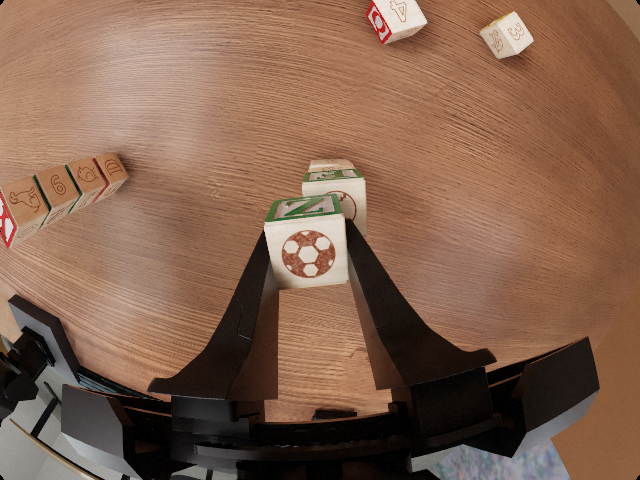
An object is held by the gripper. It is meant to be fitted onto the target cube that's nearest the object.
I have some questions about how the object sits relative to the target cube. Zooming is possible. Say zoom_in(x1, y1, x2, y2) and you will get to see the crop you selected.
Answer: zoom_in(220, 120, 410, 310)
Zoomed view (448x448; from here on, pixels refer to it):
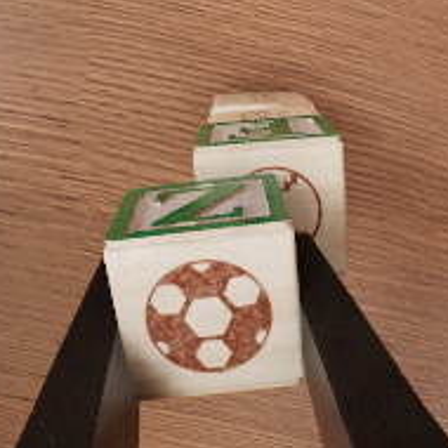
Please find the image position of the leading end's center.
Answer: (210, 250)
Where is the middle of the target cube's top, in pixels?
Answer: (273, 214)
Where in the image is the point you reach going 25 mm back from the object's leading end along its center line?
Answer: (208, 305)
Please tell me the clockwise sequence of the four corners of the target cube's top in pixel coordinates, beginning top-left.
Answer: (191, 147), (344, 134), (349, 276), (207, 289)
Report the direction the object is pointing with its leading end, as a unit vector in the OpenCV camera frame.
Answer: [-0.02, -0.41, 0.91]
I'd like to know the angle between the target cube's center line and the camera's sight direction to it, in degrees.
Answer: 18 degrees
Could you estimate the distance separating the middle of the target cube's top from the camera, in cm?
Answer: 12.8 cm
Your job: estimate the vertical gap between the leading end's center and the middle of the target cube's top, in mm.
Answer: 0.9 mm
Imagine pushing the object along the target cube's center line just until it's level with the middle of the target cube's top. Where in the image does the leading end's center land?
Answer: (210, 249)
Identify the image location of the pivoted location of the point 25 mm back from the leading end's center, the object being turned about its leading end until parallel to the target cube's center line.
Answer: (207, 303)
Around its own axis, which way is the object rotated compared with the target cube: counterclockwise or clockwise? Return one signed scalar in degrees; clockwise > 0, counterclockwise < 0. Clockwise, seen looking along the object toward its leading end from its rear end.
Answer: -1
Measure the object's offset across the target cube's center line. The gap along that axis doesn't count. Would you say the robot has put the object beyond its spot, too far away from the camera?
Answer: Yes
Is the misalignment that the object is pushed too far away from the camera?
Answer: Yes
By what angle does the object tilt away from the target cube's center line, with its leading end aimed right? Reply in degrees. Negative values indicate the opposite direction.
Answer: 0
